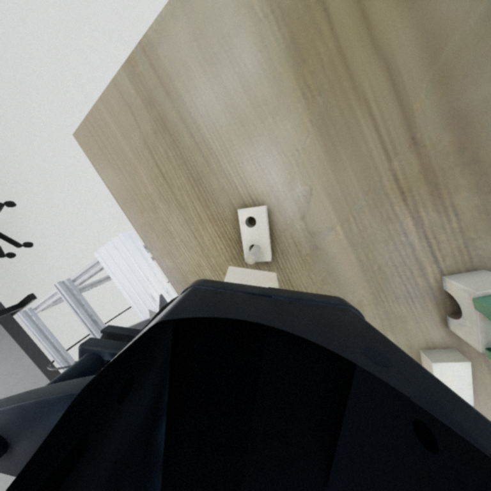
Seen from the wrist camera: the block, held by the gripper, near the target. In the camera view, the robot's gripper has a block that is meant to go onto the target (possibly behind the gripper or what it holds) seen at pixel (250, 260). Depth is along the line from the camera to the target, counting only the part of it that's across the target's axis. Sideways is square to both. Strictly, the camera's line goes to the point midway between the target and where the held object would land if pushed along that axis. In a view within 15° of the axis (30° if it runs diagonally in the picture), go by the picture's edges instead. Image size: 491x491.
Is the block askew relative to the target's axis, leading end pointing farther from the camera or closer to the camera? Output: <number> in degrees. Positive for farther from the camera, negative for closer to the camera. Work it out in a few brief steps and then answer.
Leading end at (249, 287)
10 mm back along its center line: (248, 298)
If it were straight, that would be at (246, 296)
The difference has a component of 1.1 px farther from the camera
At about 1.41 px/mm, that's 1.1 / 1.41 = 0.8 mm
Its tail end leans asin(0.8 / 10) = 5° that way, so its leading end points closer to the camera
So: -5
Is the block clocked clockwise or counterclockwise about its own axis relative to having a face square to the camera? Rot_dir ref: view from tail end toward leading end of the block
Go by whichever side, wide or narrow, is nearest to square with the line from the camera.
Clockwise
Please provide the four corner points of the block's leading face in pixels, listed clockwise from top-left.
(228, 265), (277, 271), (268, 306), (225, 300)
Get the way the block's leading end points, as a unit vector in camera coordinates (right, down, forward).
[0.07, -0.41, 0.91]
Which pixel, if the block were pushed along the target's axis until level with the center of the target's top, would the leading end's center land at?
(257, 265)
